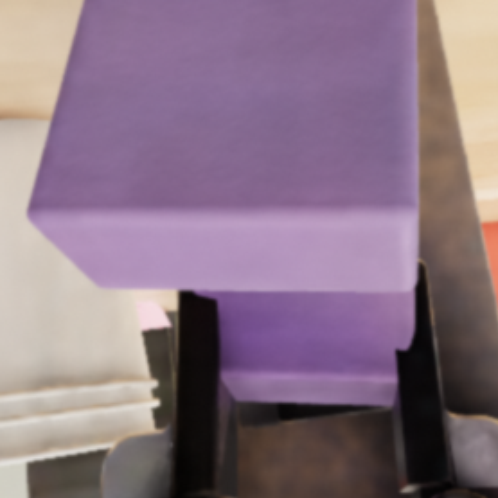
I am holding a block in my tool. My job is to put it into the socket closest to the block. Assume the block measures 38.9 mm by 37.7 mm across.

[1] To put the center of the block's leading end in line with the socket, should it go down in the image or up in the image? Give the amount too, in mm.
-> down, 2.4 mm

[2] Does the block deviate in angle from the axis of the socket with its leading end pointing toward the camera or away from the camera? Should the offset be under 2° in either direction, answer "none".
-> away

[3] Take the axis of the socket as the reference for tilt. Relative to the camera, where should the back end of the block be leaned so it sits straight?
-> Away from the camera

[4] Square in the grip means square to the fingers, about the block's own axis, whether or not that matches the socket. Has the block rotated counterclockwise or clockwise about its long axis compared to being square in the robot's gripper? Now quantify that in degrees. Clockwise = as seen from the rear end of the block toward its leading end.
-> clockwise, 6°

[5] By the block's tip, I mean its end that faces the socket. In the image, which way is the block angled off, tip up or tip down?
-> Tip down

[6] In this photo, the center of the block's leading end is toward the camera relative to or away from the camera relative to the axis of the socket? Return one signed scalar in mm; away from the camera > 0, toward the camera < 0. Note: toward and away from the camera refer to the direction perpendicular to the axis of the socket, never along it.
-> -2.0

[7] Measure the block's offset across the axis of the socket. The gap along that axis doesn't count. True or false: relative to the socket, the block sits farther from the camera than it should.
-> False

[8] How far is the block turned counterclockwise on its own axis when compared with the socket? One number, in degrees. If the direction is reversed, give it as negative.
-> -9

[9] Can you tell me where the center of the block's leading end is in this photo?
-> [318, 305]

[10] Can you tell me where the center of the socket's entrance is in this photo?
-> [316, 318]

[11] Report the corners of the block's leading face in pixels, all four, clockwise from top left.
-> [235, 218], [414, 217], [415, 408], [213, 402]

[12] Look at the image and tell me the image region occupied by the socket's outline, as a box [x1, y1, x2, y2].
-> [219, 205, 428, 430]

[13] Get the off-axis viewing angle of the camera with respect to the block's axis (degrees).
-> 22°

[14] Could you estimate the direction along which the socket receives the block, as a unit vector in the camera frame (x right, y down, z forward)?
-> [0.28, 0.19, 0.94]

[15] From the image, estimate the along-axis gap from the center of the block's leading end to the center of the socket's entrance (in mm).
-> 8.3 mm

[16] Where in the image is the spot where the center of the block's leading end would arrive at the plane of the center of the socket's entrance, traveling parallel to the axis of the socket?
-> [328, 309]

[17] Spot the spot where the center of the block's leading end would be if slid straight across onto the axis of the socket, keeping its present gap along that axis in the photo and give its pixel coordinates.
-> [305, 315]
